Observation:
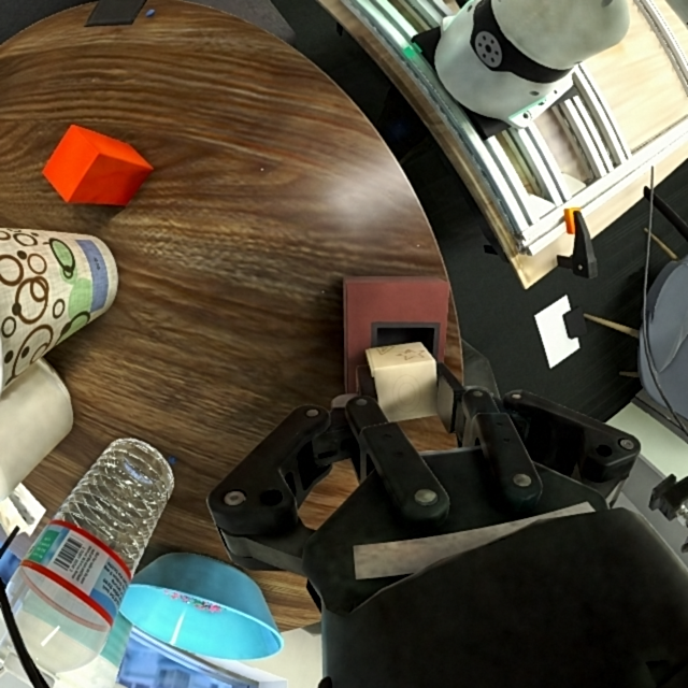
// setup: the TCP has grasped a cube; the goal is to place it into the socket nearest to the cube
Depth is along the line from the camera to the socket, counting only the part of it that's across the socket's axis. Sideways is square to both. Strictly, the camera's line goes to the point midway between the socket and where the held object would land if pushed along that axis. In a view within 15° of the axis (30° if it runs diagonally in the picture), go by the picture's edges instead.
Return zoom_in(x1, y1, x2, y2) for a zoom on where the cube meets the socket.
zoom_in(320, 320, 460, 460)
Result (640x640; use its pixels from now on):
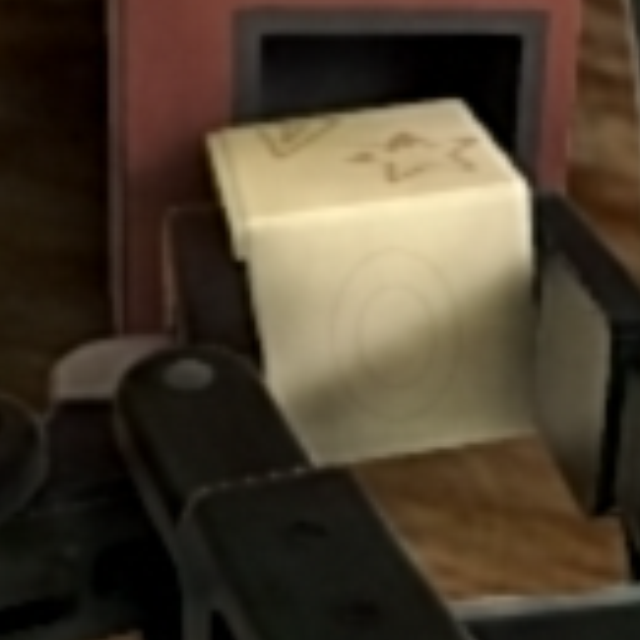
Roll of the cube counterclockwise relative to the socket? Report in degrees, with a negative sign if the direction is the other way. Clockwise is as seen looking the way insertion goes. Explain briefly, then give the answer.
Across its leading end, its midline runs from (221, 247) to (471, 205)
Matched to the socket, that would run from (220, 230) to (471, 222)
So it's rolled about 8° counterclockwise
Final answer: +8
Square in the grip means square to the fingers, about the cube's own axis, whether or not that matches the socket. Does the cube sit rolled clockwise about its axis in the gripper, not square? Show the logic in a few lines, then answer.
Across its leading end, its midline runs from (221, 247) to (471, 205)
Square in the fingers, that would run from (220, 233) to (472, 219)
So it's rolled about 7° counterclockwise
Final answer: no
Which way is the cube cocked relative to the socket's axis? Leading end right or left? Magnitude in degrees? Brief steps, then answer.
Leading end at (348, 226)
20 mm back along its center line: (378, 300)
If it were straight, that would be at (384, 299)
The difference has a component of 5.7 px left
At about 9.25 px/mm, that's 5.7 / 9.25 = 0.6 mm
Its back end leans asin(0.6 / 20) = 2° that way, so its leading end points right
Final answer: 2 deg right
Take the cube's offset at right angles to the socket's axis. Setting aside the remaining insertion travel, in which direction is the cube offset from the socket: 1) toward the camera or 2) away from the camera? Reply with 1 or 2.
2
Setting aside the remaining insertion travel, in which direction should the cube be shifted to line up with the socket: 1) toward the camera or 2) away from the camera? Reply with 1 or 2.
1
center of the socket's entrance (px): (388, 159)
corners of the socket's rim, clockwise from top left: (260, 34), (523, 28), (504, 272), (254, 285)
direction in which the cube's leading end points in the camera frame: [-0.03, -0.33, 0.94]
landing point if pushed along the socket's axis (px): (344, 220)
